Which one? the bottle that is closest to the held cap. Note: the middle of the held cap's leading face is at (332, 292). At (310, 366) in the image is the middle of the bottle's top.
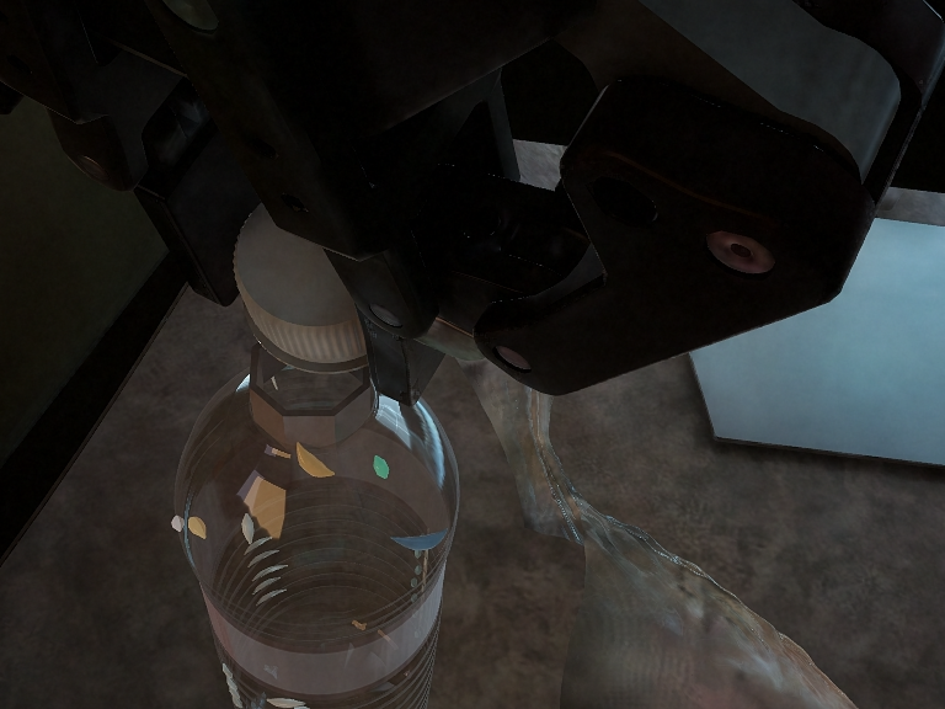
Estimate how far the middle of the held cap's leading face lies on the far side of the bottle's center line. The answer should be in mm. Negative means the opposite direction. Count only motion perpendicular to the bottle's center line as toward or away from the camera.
-2.0

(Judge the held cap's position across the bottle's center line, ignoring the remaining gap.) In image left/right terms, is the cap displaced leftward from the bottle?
No

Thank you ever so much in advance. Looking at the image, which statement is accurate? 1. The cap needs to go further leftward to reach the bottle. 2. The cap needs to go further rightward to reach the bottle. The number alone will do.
1

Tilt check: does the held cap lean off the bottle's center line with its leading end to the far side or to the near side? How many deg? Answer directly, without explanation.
14° to the far side

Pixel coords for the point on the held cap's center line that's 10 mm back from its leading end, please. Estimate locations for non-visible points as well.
(325, 265)

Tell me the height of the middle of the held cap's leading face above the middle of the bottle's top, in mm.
24.5

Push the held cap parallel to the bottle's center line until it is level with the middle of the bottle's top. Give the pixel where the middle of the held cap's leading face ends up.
(335, 373)

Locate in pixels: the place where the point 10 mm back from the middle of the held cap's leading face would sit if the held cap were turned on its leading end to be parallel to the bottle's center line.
(331, 253)
